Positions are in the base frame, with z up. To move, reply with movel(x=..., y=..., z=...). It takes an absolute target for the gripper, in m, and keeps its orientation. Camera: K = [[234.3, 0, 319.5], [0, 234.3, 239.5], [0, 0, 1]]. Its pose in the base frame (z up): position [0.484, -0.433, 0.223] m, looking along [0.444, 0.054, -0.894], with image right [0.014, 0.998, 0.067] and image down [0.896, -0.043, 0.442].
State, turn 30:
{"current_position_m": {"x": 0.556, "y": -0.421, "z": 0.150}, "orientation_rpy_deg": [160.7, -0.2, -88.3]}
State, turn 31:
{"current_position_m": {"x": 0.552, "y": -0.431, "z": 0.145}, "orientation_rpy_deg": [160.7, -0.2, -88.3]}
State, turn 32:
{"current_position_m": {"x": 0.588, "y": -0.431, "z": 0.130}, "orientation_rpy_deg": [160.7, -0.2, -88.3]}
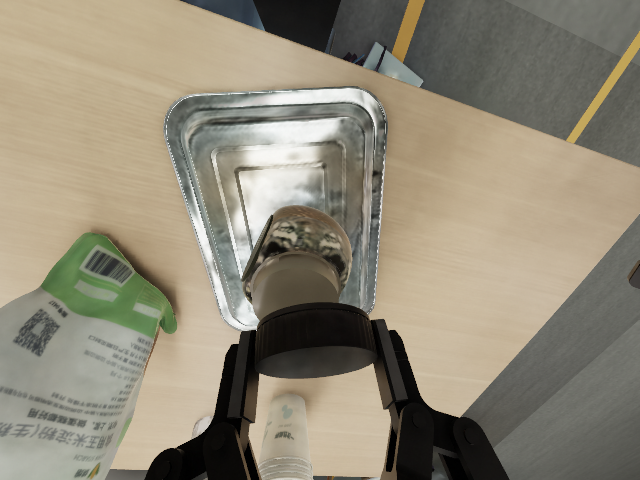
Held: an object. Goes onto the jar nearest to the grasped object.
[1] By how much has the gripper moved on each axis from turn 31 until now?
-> {"x": 0.036, "y": 0.000, "z": -0.015}
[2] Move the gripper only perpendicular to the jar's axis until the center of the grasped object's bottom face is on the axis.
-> movel(x=0.587, y=-0.442, z=0.130)
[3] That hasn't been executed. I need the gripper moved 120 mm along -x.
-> movel(x=0.468, y=-0.431, z=0.130)
